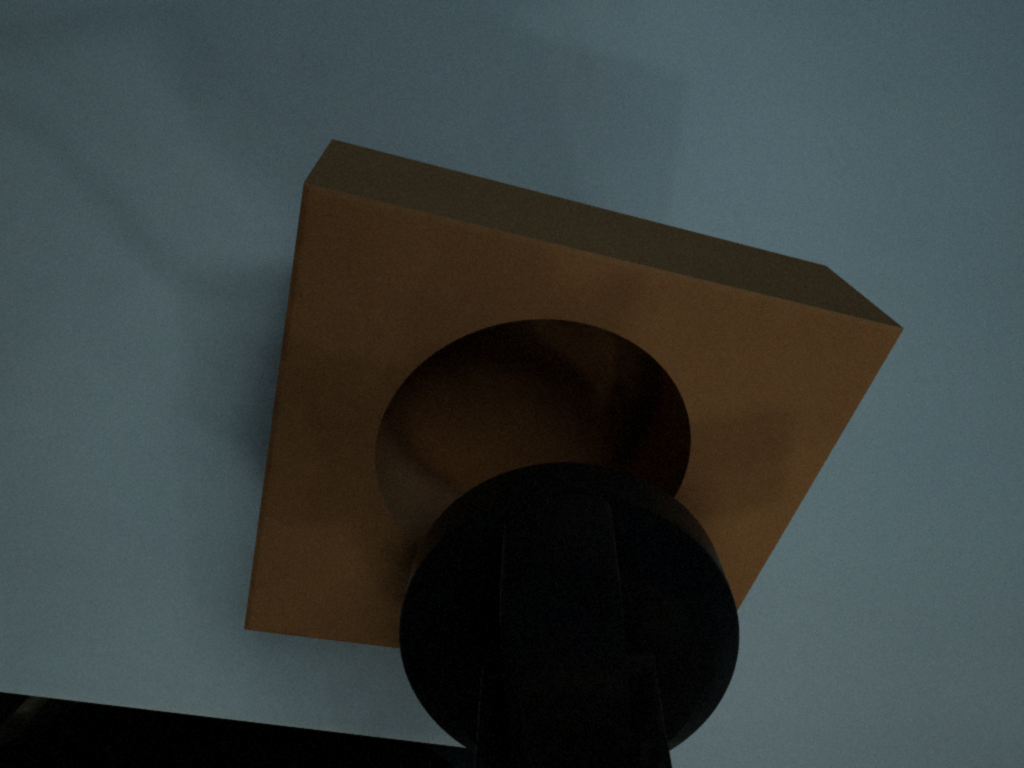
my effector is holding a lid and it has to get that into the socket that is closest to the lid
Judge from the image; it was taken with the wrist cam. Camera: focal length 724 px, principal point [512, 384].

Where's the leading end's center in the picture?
[565, 603]

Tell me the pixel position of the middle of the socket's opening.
[534, 462]

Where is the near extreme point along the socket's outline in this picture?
[509, 322]

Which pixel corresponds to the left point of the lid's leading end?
[412, 621]

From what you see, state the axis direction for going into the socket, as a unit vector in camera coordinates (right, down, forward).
[-0.08, -0.50, 0.86]

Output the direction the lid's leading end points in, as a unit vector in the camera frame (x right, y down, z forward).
[0.04, -0.33, 0.94]

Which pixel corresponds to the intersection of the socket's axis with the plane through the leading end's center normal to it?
[543, 511]

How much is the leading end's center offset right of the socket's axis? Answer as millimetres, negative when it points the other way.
1.3

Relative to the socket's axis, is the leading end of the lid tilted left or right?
Right

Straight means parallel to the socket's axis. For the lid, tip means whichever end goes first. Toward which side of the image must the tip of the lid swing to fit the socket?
Left

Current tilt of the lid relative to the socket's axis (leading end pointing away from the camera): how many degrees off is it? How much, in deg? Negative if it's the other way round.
12

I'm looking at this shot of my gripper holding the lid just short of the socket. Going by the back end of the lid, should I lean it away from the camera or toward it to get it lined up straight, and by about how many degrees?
Away from the camera, 12°

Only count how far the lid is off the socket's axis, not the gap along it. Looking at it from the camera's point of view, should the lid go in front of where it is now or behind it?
front
